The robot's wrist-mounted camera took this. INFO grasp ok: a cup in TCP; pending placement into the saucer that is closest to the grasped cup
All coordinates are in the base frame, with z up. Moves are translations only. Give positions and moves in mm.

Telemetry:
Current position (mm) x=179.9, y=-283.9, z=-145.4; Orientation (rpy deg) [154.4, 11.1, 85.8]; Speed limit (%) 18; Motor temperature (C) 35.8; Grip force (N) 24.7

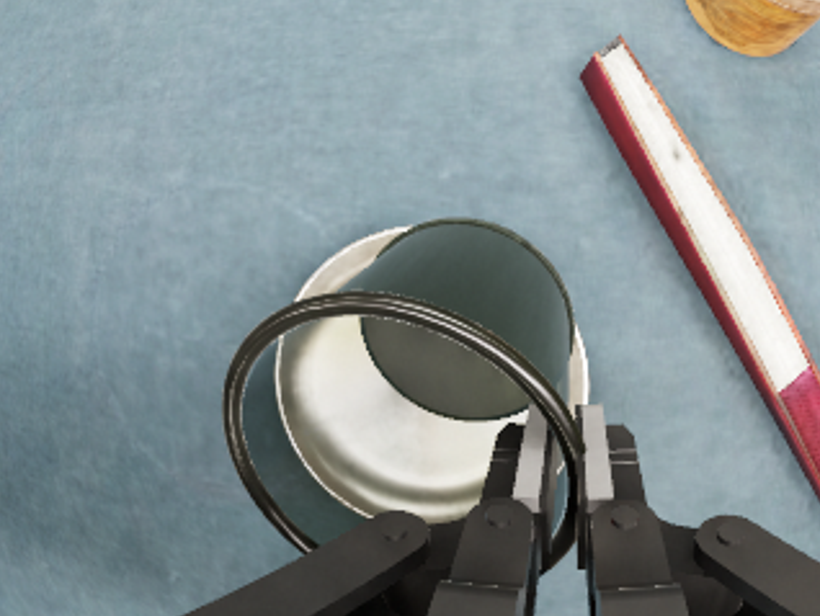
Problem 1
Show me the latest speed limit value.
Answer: 18%
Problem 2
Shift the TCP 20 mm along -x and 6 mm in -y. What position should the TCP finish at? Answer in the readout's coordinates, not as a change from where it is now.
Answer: x=159.9, y=-289.9, z=-145.4
